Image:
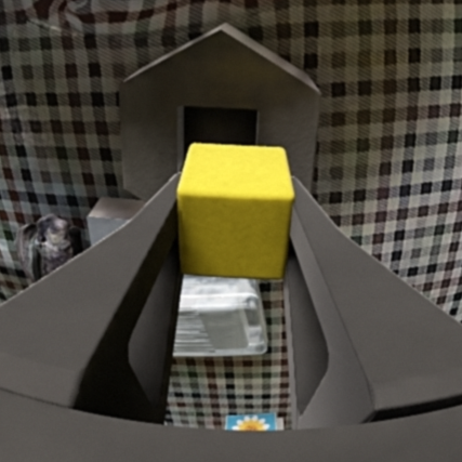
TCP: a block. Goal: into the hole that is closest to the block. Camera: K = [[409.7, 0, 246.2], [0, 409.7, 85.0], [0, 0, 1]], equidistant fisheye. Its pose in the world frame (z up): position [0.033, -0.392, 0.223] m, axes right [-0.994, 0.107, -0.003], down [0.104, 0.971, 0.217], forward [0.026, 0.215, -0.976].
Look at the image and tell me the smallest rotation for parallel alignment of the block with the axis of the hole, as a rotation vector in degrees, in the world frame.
[4, -1, 0]

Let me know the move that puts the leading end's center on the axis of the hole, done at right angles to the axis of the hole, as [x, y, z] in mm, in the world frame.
[8.2, -0.1, 0.0]

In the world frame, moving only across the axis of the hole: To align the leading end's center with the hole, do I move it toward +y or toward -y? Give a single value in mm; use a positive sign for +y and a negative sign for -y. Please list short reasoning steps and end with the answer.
Move to the right ≈ -8.0 mm, along [-0.97, 0.24, 0.00]
Move away from the viewer ≈ 1.8 mm, along [0.24, 0.97, 0.00]
y: -8.0 × 0.24 + 1.8 × 0.97 = -0.2 mm
So: -0.2

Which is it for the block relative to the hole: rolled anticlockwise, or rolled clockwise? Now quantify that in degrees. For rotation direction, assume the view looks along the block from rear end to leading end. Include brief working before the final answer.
Across its leading end, its midline runs from (190,182) to (281,186)
Matched to the hole, that would run from (190,182) to (281,186)
So it's rolled about 0°
So: 0°

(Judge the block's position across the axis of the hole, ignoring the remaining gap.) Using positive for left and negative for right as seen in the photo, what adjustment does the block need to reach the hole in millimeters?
+8.0 mm

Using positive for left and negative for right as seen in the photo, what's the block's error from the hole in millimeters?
-8.0 mm

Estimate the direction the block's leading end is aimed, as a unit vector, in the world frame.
[-0.01, -0.06, -1.00]

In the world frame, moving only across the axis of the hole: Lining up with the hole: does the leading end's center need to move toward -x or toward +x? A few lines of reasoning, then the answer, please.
Move to the right ≈ -8.0 mm, along [-0.97, 0.24, 0.00]
Move away from the viewer ≈ 1.8 mm, along [0.24, 0.97, 0.00]
x: -8.0 × -0.97 + 1.8 × 0.24 = 8.2 mm
So: +x

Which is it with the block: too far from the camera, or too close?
Too close to the camera, 1.8 mm.

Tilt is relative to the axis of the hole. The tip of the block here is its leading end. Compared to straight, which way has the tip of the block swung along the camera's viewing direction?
Toward the camera

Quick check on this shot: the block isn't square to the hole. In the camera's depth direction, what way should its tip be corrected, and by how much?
Away from the camera, 4°

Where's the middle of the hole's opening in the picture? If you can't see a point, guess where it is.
(217,145)

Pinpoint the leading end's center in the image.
(235,185)

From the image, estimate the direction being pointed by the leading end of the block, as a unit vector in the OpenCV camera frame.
[0.01, -0.28, 0.96]

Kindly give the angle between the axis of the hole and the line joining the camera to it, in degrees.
21

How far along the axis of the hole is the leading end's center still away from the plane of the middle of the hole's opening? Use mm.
34.8 mm

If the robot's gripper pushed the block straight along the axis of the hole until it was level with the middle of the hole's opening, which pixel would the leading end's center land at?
(238,144)
